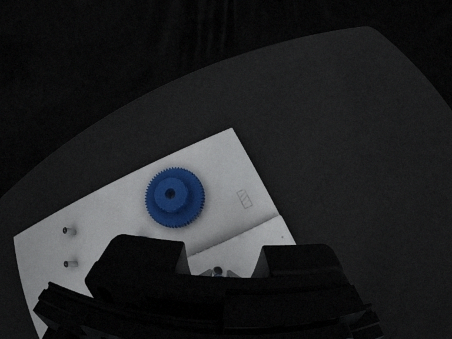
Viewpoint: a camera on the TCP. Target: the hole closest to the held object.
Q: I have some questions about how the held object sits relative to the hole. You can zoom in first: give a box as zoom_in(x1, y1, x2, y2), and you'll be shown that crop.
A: zoom_in(170, 220, 270, 320)
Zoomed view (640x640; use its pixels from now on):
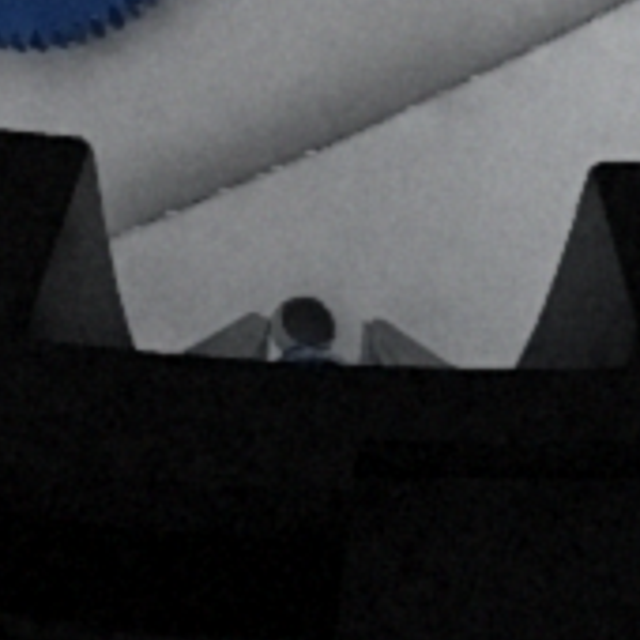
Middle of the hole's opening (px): [302, 327]
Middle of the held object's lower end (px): [305, 371]
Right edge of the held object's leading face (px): [336, 371]
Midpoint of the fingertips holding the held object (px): [310, 343]
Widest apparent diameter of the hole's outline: 64 px
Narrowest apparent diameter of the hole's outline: 61 px
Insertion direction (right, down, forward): [0.05, 0.35, 0.93]
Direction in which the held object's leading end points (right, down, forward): [-0.06, 0.36, 0.93]
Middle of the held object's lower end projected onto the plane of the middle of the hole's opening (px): [311, 361]
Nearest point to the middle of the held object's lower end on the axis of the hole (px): [295, 336]
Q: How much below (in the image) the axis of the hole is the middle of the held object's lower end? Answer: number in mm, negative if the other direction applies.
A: 5
